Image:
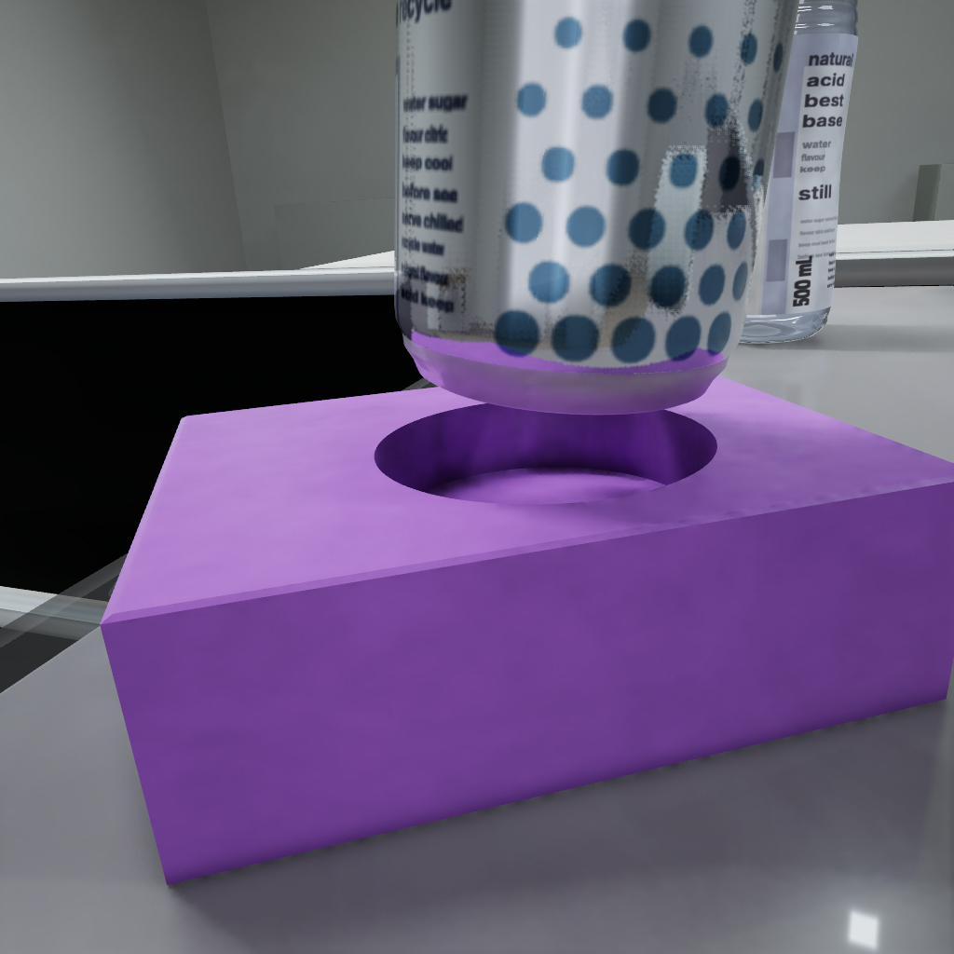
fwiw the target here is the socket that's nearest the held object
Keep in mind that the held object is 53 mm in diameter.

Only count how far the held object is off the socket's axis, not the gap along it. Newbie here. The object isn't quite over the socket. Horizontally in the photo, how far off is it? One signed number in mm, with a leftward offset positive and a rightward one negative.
-3.2 mm
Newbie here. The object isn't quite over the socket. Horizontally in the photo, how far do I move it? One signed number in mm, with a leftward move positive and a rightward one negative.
+3.2 mm
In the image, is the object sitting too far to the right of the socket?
Yes
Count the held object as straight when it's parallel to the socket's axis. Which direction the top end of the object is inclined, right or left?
It is inclined to the right.
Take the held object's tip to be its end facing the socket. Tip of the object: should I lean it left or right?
Right.
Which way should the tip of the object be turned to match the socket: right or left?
Right
